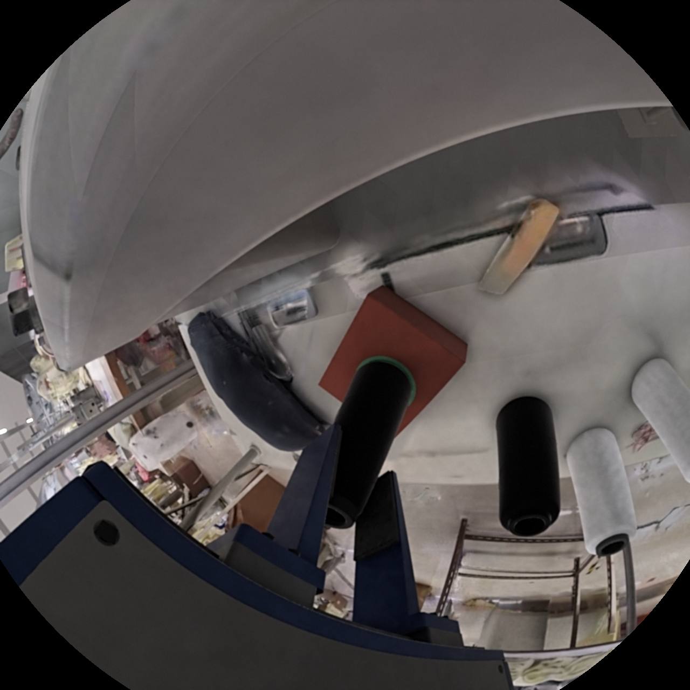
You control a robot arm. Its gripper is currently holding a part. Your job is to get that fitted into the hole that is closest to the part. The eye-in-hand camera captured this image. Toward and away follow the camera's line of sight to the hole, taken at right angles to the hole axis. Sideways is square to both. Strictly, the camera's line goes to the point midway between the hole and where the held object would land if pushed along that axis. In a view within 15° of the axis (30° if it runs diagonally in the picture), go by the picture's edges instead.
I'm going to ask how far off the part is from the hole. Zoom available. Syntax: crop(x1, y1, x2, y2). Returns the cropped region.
crop(210, 270, 510, 570)
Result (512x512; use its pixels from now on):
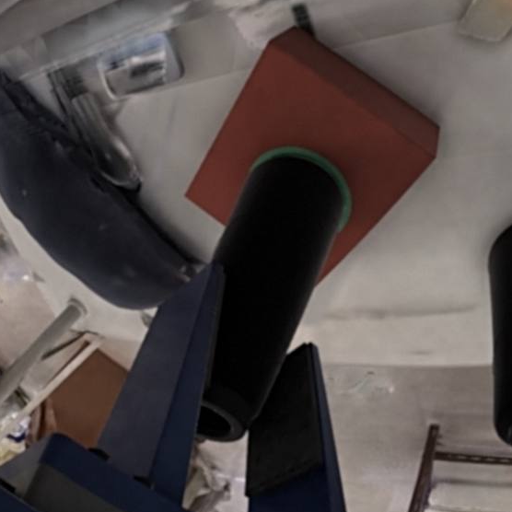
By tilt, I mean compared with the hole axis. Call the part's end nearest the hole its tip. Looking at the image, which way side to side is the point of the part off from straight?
Left
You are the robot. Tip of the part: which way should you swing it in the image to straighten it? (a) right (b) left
a
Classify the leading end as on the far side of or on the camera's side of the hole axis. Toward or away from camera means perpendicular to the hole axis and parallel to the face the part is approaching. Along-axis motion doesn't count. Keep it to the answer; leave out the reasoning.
camera's side
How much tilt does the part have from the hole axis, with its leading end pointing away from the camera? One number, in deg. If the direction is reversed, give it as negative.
0
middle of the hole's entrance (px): (297, 197)
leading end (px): (295, 195)
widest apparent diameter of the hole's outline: 99 px
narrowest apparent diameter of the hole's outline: 80 px
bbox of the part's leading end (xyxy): [249, 153, 342, 233]
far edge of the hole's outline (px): (276, 229)
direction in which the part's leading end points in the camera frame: [0.34, -0.44, 0.83]
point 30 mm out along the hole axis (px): (274, 233)
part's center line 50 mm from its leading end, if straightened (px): (249, 263)
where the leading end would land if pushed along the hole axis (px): (302, 185)
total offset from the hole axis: 7.8 mm
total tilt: 7°
